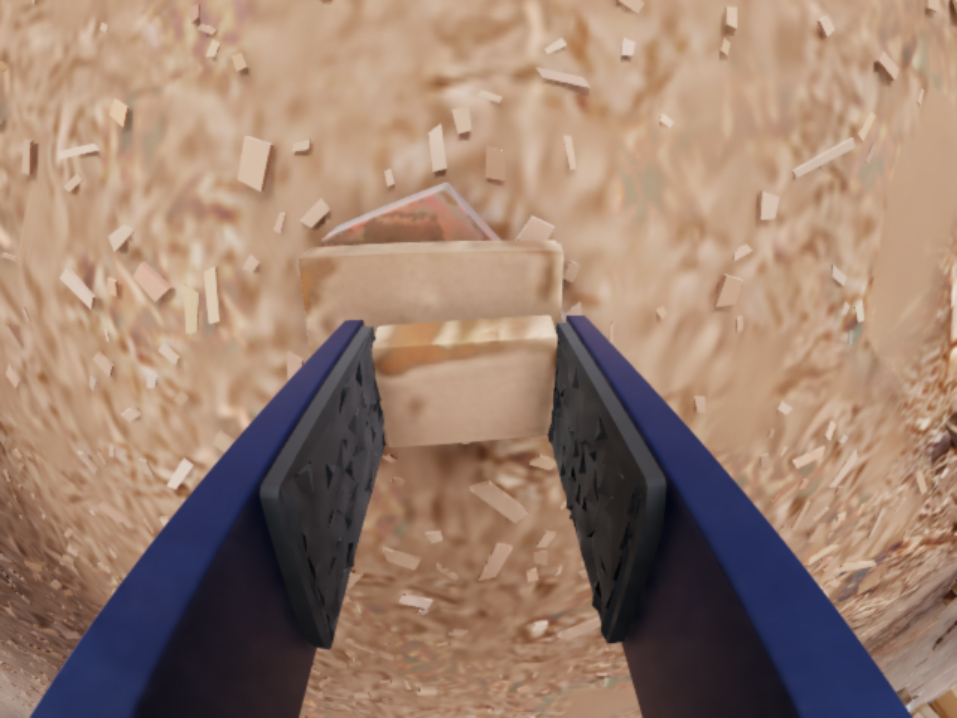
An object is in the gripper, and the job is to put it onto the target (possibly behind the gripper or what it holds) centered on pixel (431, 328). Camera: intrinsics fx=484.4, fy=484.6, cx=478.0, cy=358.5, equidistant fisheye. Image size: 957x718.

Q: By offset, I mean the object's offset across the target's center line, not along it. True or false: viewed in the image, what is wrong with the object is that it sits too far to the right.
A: True
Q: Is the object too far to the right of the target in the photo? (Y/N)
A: Y
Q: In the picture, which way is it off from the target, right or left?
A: right
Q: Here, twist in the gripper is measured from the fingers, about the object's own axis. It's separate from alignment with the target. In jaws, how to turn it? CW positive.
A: +3°
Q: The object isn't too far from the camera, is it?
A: Yes, it is.
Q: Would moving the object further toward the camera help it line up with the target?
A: Yes
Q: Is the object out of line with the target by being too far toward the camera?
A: No
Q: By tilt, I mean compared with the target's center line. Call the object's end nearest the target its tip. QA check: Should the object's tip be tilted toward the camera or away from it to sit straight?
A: The tip should be tilted 5° away from the camera.
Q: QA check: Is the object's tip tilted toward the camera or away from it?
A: The tip is tilted 5° toward the camera.
